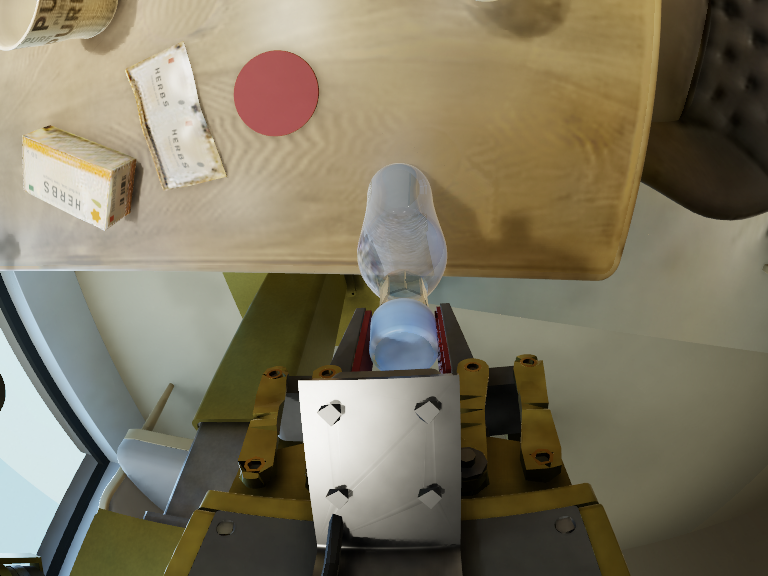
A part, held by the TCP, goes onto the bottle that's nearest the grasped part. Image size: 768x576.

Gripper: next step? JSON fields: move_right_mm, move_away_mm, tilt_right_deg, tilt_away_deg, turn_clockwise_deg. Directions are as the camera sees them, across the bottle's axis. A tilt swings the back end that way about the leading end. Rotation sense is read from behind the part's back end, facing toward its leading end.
{"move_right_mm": 0.7, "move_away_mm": 5.2, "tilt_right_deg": 0, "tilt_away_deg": -1, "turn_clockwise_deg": 0}
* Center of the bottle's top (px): [404, 308]
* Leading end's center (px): [403, 324]
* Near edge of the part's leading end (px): [402, 296]
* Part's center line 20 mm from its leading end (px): [404, 351]
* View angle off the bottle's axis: 35°
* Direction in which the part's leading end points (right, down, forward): [0.02, -0.54, 0.84]
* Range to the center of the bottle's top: 20.9 cm
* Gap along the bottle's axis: 20.8 mm
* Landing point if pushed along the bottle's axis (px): [402, 300]
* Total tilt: 1°
